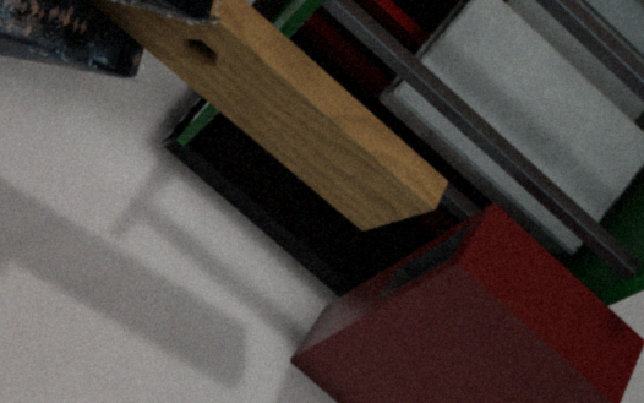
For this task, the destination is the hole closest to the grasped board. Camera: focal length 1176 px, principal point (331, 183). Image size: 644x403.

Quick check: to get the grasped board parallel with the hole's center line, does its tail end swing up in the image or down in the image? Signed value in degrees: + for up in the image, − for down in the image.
1
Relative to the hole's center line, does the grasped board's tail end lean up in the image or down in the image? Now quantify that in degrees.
Down, 1 deg
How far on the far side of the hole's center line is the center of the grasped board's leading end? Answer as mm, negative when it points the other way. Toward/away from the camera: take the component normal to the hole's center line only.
-10.7
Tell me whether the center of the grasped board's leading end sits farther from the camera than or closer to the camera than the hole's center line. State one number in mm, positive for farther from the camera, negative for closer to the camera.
-10.7
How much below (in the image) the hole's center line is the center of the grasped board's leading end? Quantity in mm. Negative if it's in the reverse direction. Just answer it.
-6.6
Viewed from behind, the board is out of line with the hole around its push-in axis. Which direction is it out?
Clockwise
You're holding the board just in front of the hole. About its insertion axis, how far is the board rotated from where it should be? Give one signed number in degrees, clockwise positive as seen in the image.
+6°
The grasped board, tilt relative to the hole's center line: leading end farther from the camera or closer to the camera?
Farther
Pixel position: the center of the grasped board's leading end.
(405, 208)
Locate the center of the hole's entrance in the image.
(422, 263)
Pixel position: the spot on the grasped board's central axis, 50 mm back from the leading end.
(232, 58)
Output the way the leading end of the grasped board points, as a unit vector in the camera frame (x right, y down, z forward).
[0.72, 0.61, 0.34]
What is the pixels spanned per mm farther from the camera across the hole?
1.1
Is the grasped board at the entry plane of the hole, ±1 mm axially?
No
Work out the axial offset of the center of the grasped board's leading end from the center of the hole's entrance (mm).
13.7 mm
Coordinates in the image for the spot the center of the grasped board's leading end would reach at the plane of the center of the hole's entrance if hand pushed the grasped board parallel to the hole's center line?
(451, 249)
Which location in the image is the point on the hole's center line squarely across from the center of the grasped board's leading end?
(378, 224)
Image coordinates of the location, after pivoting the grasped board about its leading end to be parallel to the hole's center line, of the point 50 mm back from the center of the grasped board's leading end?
(231, 51)
